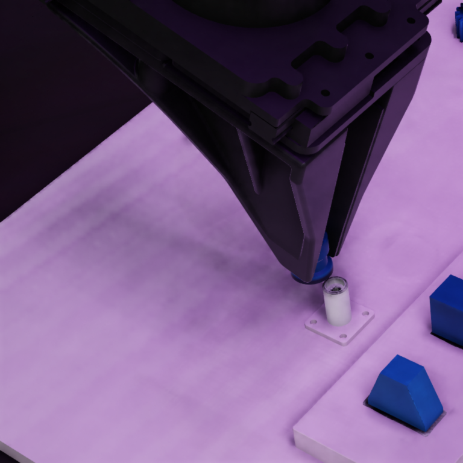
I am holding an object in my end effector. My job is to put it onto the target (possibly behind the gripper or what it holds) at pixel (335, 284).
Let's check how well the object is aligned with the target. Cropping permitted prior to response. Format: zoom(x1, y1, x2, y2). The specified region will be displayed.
zoom(260, 230, 370, 340)
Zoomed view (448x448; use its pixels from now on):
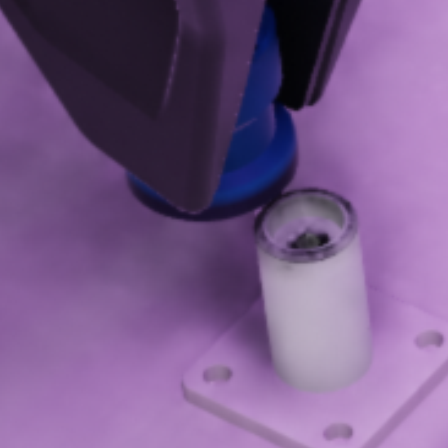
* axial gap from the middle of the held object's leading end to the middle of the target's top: 2.2 mm
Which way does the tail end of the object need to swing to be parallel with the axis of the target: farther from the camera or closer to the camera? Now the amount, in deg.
closer, 1°
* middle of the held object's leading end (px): (212, 166)
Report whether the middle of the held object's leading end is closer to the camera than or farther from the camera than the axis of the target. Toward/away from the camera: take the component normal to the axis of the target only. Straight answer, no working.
farther
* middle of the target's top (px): (305, 221)
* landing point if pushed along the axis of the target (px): (215, 186)
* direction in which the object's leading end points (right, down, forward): [0.14, 0.76, 0.63]
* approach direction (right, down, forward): [0.14, 0.75, 0.65]
